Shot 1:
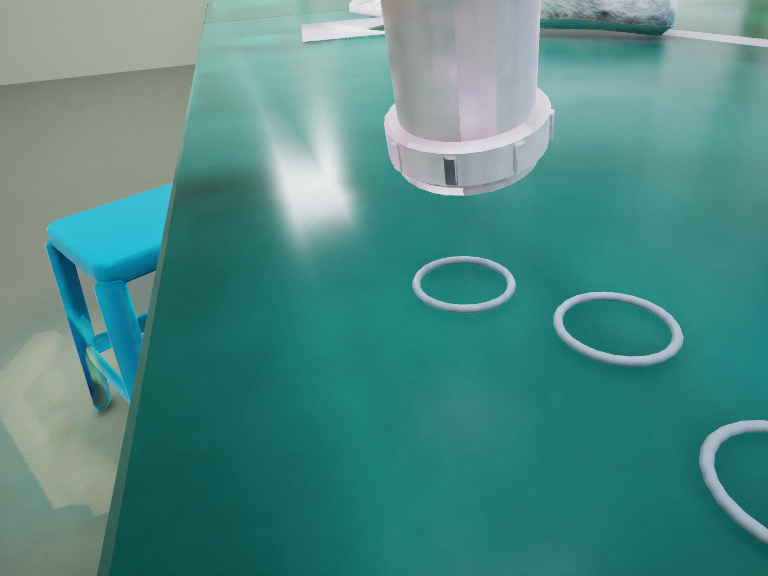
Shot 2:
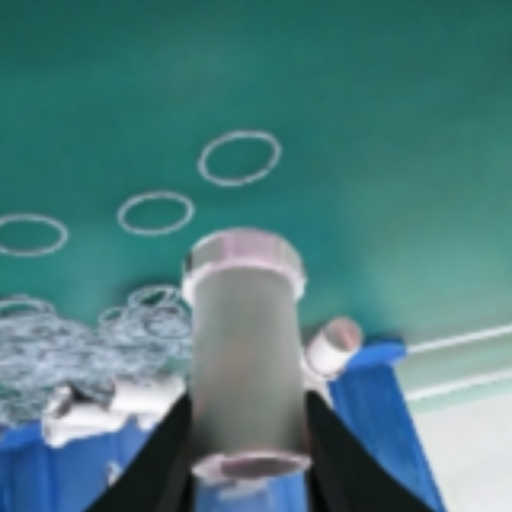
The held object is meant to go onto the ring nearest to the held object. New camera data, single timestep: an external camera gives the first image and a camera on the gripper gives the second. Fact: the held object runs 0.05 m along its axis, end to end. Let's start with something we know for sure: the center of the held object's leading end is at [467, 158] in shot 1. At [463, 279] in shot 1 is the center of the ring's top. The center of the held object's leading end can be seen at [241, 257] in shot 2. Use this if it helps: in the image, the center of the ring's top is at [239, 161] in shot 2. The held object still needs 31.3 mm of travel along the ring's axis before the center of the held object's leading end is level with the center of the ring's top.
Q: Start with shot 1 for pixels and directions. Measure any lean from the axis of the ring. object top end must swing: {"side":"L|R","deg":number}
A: {"side":"R","deg":3}
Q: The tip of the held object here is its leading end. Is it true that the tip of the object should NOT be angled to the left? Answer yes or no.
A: no
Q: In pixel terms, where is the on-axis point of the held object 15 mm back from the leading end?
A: [463, 83]
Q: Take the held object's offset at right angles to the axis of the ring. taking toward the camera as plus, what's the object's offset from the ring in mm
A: +7 mm
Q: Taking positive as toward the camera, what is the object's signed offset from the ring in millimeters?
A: +7 mm
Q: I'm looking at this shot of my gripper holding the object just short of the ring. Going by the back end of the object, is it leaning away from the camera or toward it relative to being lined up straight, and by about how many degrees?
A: Toward the camera, 12°
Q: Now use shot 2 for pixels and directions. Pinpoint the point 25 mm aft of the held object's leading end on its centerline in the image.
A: [245, 349]
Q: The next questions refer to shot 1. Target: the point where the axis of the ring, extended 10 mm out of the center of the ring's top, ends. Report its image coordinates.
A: [463, 241]
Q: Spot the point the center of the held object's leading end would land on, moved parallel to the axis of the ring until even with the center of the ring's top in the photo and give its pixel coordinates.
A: [465, 294]
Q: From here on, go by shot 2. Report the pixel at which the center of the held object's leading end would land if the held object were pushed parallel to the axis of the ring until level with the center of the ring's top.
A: [218, 159]
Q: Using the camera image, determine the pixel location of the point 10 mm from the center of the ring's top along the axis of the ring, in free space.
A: [247, 189]
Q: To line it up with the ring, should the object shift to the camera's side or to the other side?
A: the other side
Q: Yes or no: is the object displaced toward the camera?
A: Yes
